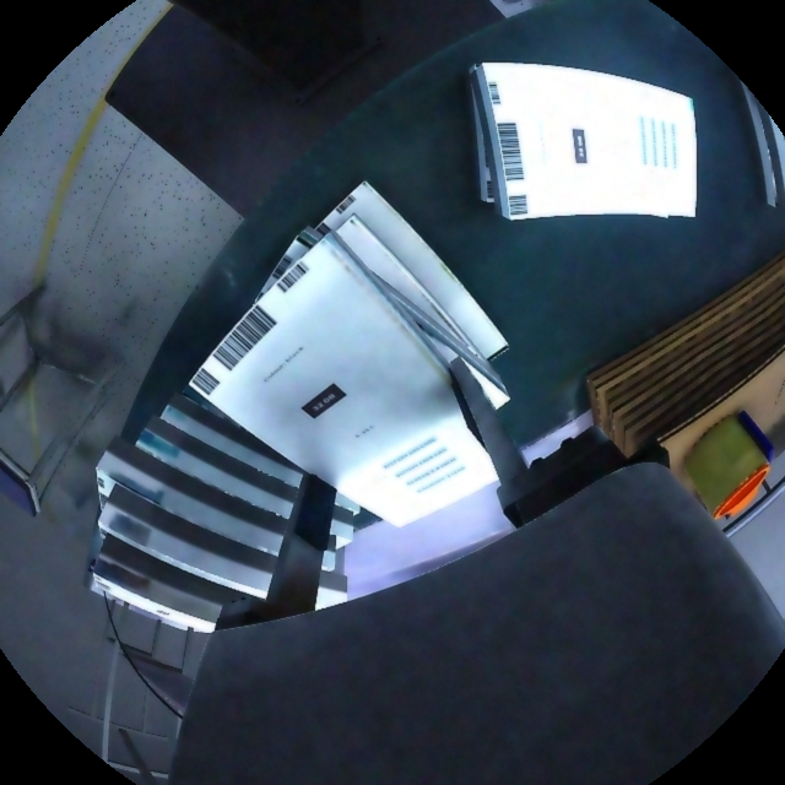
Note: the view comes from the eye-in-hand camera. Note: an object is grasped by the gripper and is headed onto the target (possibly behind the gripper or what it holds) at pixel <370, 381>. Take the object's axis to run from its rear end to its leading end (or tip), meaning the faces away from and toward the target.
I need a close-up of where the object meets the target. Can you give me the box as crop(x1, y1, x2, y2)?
crop(170, 80, 650, 560)
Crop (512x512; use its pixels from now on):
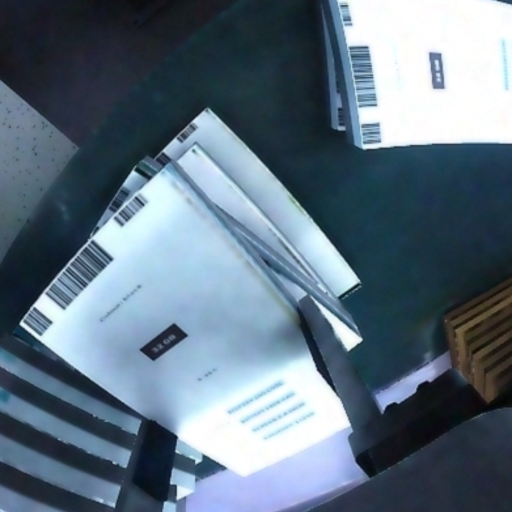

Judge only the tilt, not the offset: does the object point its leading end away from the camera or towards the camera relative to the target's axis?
Away

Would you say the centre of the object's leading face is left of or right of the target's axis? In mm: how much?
Right, 0.9 mm

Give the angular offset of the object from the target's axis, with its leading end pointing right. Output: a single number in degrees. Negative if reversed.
-1

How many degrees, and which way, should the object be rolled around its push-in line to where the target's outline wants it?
11° counterclockwise.

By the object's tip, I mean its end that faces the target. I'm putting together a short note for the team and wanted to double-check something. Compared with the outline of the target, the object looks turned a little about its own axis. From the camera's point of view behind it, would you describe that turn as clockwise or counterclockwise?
Clockwise

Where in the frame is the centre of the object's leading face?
(215, 343)

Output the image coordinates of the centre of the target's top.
(213, 321)

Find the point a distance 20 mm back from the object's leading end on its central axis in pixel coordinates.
(216, 371)

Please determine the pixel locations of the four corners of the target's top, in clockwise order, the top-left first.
(135, 164), (363, 339), (262, 415), (52, 302)

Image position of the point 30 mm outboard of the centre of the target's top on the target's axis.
(213, 361)

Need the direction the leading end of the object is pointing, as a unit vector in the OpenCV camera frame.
[-0.06, -0.59, 0.80]

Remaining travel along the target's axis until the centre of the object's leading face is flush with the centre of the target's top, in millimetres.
18.1 mm

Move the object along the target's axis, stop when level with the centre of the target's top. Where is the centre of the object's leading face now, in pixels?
(215, 320)

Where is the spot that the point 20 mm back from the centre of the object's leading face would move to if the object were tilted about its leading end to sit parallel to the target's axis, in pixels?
(215, 373)
